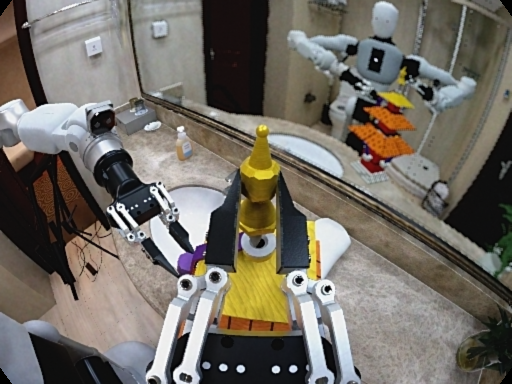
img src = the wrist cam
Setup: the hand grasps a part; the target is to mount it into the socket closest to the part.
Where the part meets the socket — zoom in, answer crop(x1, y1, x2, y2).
crop(220, 190, 320, 290)
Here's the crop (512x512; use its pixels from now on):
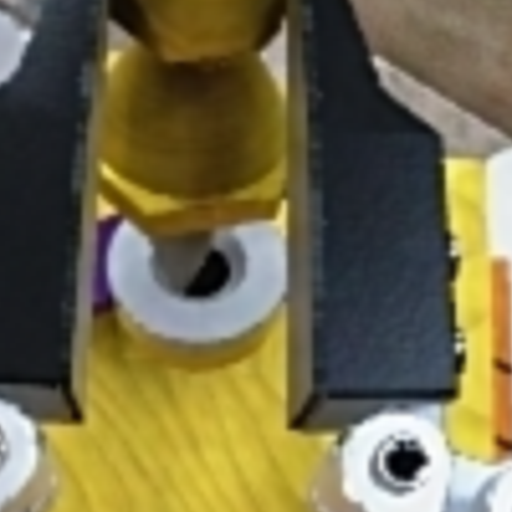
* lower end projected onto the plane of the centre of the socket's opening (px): (178, 284)
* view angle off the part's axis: 35.0 degrees
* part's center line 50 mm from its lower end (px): (193, 55)
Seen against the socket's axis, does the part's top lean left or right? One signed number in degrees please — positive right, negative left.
1.1
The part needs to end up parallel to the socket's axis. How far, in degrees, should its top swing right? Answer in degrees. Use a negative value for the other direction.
-1.1
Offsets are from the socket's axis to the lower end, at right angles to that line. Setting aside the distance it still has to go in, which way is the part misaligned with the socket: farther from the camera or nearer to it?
Nearer
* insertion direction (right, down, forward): [-0.02, 0.71, 0.70]
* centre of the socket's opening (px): (198, 261)
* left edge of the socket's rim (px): (153, 259)
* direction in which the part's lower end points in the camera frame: [-0.04, 0.76, 0.65]
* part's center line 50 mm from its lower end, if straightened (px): (184, 73)
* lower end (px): (178, 282)
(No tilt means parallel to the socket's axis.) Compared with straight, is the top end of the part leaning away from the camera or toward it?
Away
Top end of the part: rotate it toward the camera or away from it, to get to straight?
Toward
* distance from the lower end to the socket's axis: 6 mm
